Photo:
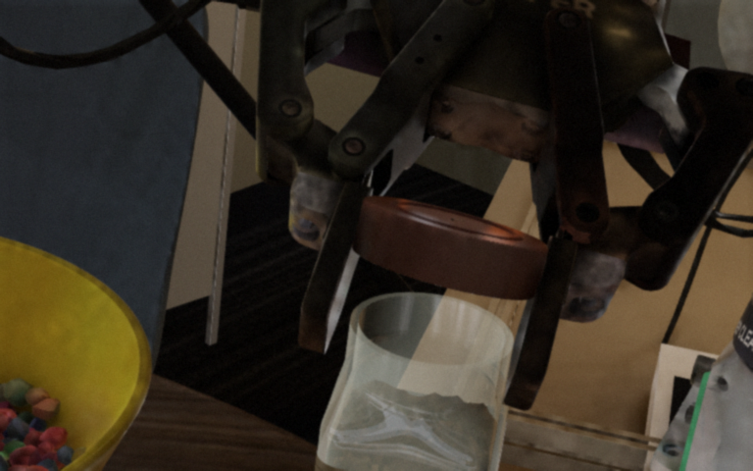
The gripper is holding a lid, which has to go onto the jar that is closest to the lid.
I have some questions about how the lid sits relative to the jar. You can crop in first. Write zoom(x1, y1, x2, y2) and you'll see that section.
zoom(310, 140, 620, 450)
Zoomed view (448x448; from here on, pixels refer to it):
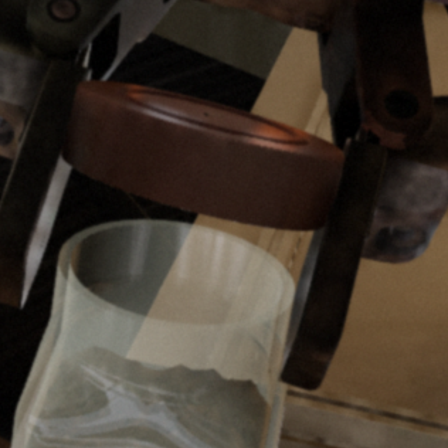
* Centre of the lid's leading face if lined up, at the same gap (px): x=186, y=208
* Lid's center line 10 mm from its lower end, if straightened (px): x=201, y=132
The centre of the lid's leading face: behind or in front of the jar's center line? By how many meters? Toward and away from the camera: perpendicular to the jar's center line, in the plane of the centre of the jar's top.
Behind, 0.0079 m
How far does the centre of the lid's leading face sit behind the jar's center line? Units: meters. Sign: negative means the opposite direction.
+0.0079
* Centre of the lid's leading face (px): x=192, y=189
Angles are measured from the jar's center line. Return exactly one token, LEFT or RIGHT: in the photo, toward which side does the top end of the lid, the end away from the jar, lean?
RIGHT
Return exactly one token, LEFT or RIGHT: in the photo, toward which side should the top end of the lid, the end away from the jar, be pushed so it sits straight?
LEFT
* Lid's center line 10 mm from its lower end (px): x=208, y=130
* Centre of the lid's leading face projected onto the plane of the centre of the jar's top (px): x=182, y=251
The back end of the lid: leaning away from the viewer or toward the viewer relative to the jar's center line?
Away
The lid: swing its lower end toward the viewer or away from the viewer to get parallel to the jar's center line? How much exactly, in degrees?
Away, 15°
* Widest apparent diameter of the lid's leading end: 273 px
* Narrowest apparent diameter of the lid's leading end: 42 px
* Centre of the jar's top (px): x=177, y=272
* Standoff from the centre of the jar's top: 0.0113 m
